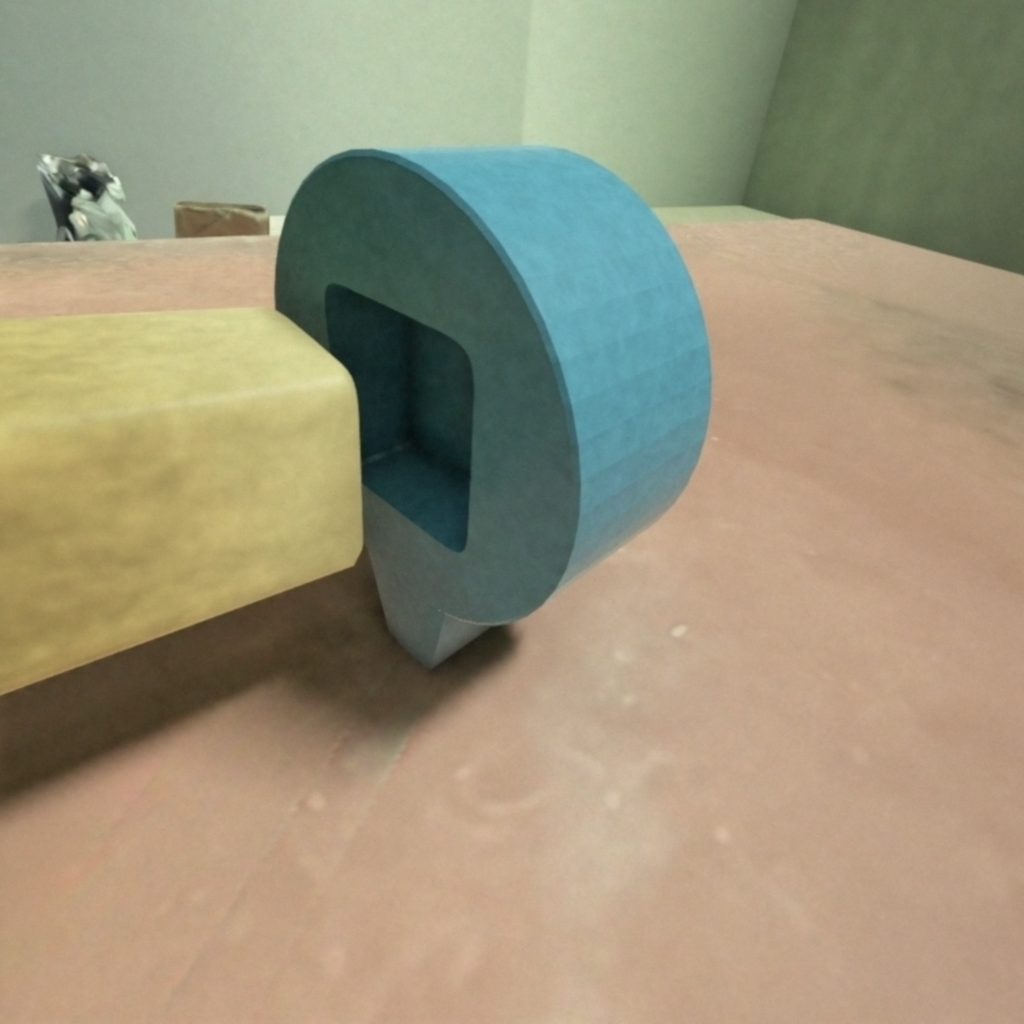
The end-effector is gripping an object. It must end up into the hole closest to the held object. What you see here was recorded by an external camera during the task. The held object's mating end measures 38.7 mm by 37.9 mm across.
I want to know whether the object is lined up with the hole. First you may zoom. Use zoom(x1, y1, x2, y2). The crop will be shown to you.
zoom(50, 120, 600, 670)
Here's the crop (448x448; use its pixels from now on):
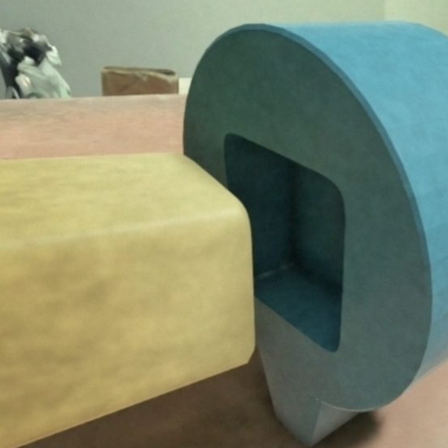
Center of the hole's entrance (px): (281, 245)
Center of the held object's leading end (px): (222, 255)
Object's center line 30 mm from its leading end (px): (67, 286)
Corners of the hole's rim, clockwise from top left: (220, 126), (346, 184), (340, 361), (238, 285)
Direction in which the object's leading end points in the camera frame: [0.80, -0.26, 0.54]
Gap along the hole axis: 7.9 mm
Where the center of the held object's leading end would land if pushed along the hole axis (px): (252, 245)
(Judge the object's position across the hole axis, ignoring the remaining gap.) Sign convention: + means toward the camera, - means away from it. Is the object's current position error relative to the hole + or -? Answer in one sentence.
The error is -.
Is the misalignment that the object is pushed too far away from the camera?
Yes
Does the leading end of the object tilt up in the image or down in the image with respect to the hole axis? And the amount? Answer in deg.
Down, 8 degrees
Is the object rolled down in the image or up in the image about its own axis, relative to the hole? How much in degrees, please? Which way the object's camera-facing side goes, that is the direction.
Up, 1 degree
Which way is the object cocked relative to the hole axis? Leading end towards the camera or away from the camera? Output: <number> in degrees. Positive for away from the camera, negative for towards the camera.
-6
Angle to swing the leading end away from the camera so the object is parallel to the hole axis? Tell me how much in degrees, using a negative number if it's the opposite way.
6
